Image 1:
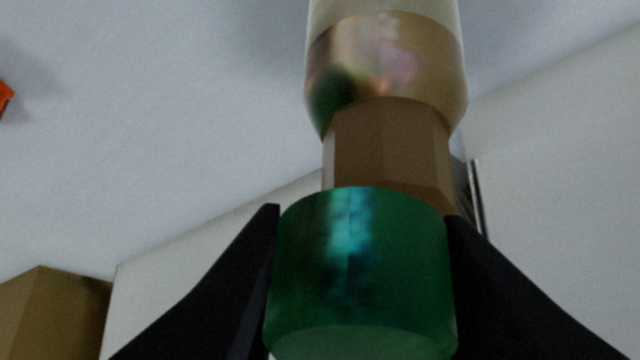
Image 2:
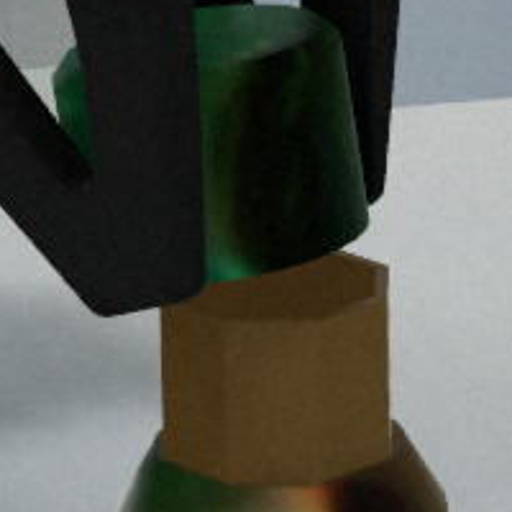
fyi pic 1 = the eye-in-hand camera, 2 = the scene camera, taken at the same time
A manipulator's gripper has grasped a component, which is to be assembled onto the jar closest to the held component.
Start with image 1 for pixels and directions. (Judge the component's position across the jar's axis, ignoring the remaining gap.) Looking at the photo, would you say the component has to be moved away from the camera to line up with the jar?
Yes

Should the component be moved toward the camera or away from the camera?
away from the camera

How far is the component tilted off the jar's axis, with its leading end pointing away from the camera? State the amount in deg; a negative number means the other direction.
7
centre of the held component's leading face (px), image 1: [361, 236]
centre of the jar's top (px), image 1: [387, 214]
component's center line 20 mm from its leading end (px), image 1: [361, 340]
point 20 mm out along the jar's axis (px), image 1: [391, 313]
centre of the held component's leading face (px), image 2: [226, 239]
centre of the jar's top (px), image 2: [274, 281]
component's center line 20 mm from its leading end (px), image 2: [200, 64]
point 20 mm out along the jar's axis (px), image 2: [269, 108]
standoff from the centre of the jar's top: 6 mm
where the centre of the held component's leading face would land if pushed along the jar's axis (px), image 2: [227, 292]
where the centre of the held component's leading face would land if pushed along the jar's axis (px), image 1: [360, 207]

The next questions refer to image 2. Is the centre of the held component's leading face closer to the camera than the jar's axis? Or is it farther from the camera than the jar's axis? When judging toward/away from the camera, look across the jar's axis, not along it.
closer

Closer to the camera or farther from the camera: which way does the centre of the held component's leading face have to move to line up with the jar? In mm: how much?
farther, 3 mm

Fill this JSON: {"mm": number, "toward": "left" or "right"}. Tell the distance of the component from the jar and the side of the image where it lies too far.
{"mm": 5, "toward": "left"}
